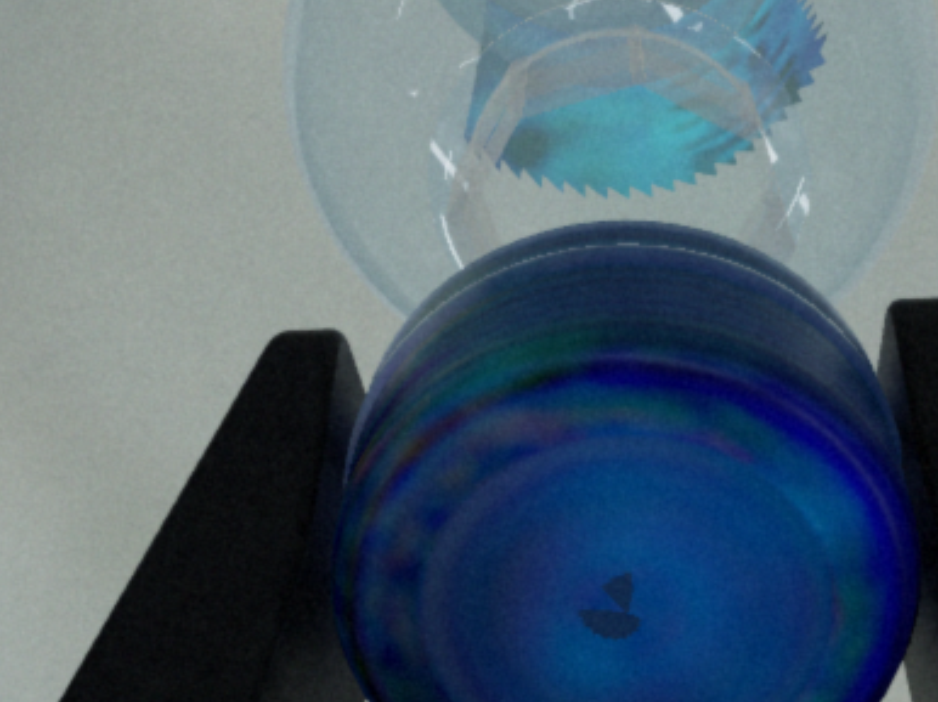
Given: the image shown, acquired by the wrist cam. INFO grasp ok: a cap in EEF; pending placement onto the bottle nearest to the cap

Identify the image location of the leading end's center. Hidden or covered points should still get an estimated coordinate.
(625, 459)
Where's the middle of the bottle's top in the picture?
(621, 234)
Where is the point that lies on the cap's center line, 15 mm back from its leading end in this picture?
(627, 606)
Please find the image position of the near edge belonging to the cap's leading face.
(612, 216)
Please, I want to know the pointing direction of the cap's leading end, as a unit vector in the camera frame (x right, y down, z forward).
[-0.03, -0.41, 0.91]
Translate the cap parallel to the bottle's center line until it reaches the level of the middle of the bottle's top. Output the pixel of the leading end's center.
(615, 256)
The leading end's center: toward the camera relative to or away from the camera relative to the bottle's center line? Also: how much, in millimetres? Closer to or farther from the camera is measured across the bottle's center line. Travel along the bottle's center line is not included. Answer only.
Away, 1.9 mm
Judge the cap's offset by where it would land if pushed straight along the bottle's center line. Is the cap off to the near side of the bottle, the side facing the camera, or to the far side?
far
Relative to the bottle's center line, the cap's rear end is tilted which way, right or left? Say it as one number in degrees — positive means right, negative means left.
-1
